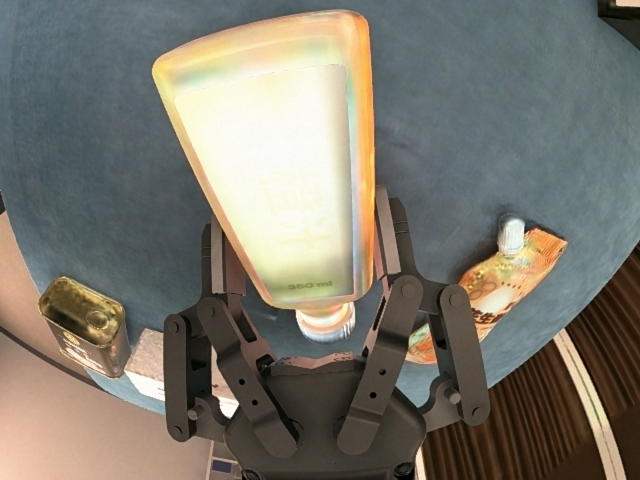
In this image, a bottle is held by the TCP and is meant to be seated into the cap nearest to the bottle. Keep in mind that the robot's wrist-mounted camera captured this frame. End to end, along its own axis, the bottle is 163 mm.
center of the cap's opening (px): (324, 308)
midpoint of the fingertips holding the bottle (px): (299, 206)
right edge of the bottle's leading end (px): (347, 299)
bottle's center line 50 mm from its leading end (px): (312, 261)
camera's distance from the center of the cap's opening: 19.3 cm
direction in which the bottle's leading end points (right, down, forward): [0.13, 0.65, 0.75]
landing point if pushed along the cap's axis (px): (324, 309)
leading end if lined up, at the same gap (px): (323, 305)

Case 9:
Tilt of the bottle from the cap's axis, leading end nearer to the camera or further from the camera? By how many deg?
further, 12 degrees

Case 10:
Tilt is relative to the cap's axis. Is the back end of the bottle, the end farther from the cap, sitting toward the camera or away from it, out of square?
Toward the camera
